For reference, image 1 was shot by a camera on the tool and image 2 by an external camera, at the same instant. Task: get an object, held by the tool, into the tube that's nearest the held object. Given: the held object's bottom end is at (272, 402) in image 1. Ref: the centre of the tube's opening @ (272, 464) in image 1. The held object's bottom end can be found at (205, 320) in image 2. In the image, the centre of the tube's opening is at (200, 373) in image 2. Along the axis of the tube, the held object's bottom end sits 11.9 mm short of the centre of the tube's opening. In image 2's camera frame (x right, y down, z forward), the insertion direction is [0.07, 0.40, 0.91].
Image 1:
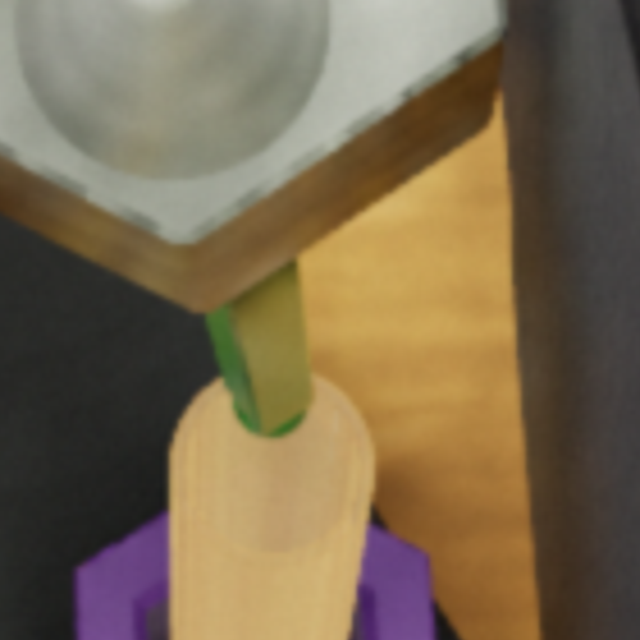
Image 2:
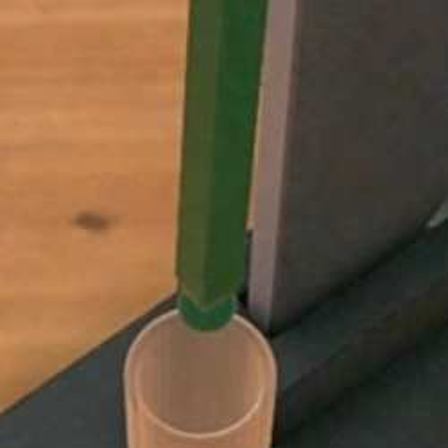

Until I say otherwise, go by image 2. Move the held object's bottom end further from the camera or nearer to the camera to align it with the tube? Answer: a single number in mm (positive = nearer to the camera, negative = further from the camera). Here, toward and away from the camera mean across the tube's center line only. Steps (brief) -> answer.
Image 2: lower end at (205, 320), tube at (200, 373)
Image 1: lower end at (272, 402), tube at (272, 464)
Let g be the gap along the axis, d the offset away from image 2's camera, and s the offset to the right in image 2
s ≈ 0.3 mm
In image 2 it looks 4.2 mm out along the axis: 0.39 g + 0.92 d = 4.2
In image 1 it looks 3.5 mm out along the axis: 0.26 g - 0.96 d + 0.02 s = 3.5
Solving: g = 11.8 mm, d = -0.4 mm
Final answer: -0.4
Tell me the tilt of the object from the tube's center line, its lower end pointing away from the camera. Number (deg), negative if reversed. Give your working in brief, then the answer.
Lower end at (205, 320)
30 mm back along its center line: (223, 77)
If it were straight, that would be at (210, 141)
The difference has a component of 67.7 px further from the camera
At about 12.87 px/mm, that's 67.7 / 12.87 = 5.3 mm
Its upper end leans asin(5.3 / 30) = 10° that way, so its lower end points nearer to the camera
Final answer: -10
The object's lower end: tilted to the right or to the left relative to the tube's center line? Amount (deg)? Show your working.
Lower end at (205, 320)
30 mm back along its center line: (223, 77)
If it were straight, that would be at (210, 141)
The difference has a component of 11.7 px to the right
At about 14.68 px/mm, that's 11.7 / 14.68 = 0.8 mm
Its upper end leans asin(0.8 / 30) = 2° that way, so its lower end points to the left
Final answer: 2° left
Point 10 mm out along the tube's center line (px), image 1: (276, 418)
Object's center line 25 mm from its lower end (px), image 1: (261, 350)
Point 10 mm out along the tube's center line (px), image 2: (201, 325)
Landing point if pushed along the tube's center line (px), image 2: (204, 378)
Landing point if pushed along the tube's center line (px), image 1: (267, 457)
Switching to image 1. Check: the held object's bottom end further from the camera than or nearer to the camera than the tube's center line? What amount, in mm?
0.4 mm further
